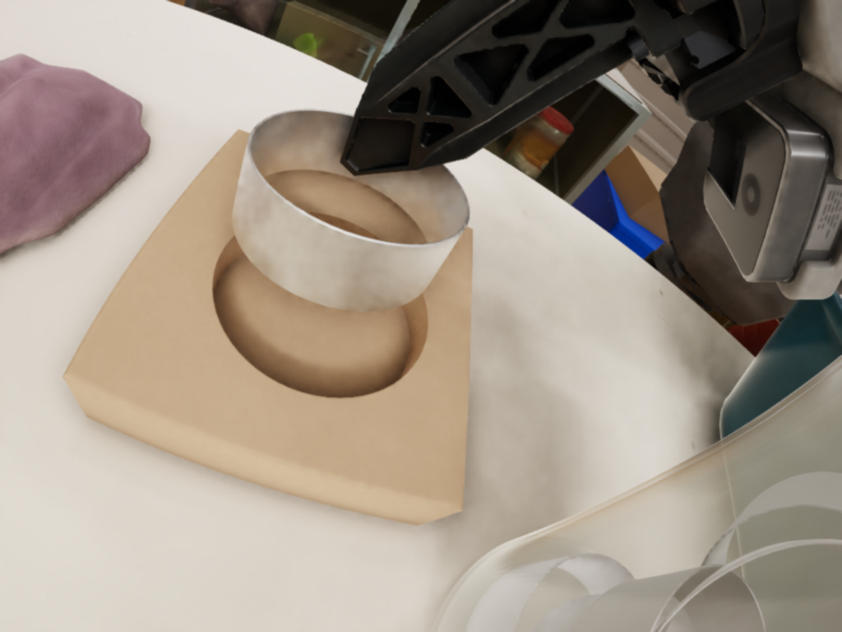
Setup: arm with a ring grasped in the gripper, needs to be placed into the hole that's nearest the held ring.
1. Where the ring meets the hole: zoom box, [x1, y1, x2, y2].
[140, 20, 570, 450]
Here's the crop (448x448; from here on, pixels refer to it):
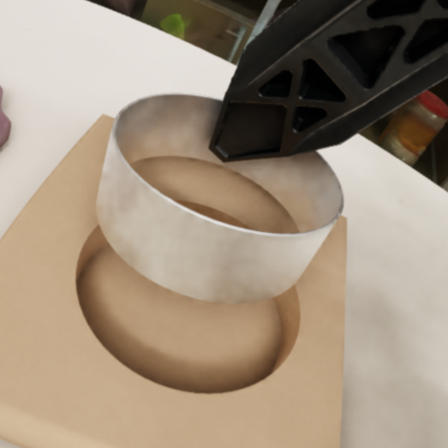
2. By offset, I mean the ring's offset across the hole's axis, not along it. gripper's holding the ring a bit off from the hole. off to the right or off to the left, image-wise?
to the left
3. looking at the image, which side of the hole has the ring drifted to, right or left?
left
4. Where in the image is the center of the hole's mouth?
[194, 283]
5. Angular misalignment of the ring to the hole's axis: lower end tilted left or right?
right
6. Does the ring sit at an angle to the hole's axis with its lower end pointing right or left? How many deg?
2.0 degrees right
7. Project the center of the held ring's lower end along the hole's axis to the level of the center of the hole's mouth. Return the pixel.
[194, 244]
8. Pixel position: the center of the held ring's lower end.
[206, 217]
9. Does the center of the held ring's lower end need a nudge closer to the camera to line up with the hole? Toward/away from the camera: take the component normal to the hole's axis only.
yes
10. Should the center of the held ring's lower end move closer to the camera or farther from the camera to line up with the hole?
closer
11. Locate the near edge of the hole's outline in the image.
[153, 382]
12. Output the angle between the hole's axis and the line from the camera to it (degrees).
40.3
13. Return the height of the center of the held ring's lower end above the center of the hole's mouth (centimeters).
0.89
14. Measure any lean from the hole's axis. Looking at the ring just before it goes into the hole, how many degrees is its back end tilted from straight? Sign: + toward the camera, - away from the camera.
-4.8°
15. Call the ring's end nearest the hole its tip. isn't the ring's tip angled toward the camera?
yes
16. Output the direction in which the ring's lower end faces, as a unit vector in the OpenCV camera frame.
[-0.42, 0.62, 0.66]
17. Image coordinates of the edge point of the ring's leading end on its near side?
[170, 290]
